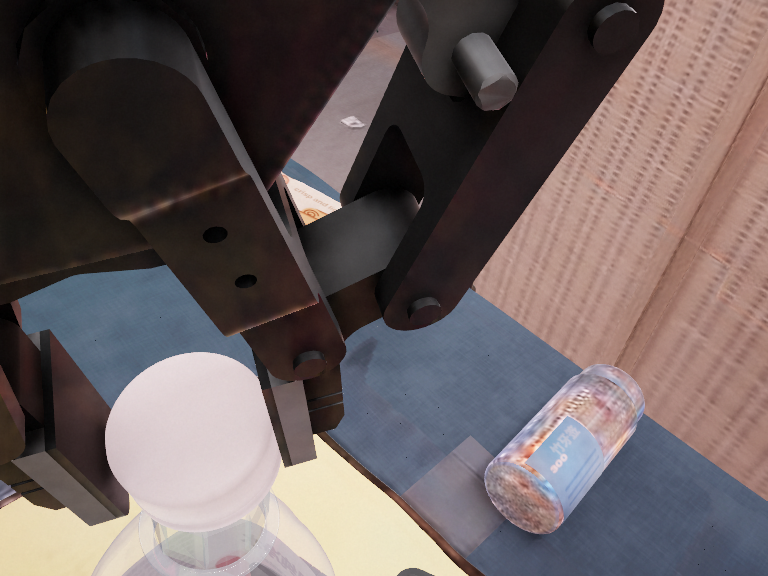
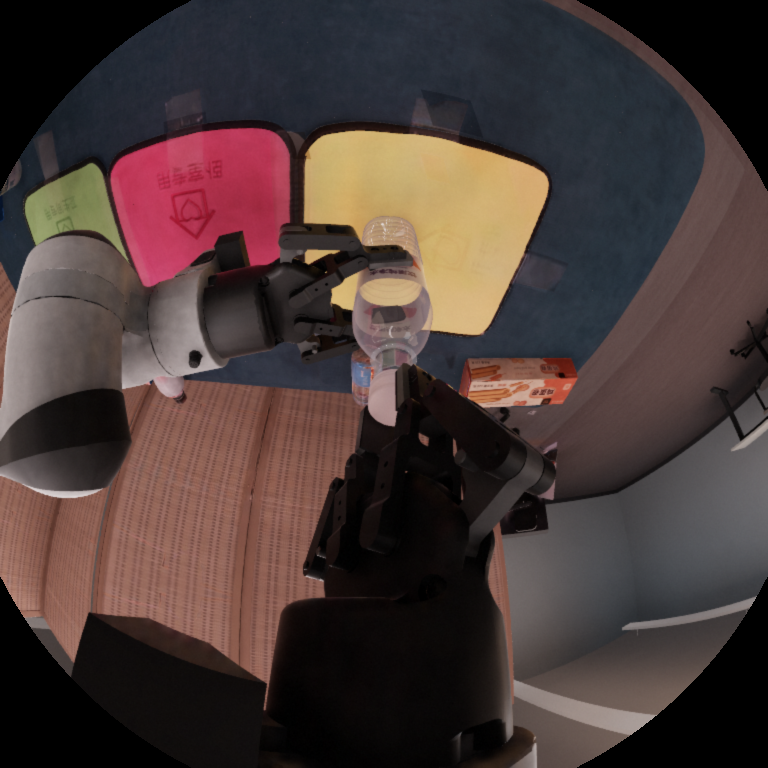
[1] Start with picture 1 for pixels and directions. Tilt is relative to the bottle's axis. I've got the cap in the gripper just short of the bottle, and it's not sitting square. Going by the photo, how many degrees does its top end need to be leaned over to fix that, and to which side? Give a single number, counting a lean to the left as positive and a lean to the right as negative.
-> -11°
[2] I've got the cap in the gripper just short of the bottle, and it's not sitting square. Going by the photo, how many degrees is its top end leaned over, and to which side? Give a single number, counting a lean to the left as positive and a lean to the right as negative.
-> 11°
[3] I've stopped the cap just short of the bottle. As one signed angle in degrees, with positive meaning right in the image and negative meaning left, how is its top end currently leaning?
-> -11°
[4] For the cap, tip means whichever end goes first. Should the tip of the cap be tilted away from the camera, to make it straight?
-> No
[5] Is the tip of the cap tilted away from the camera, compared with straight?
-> Yes
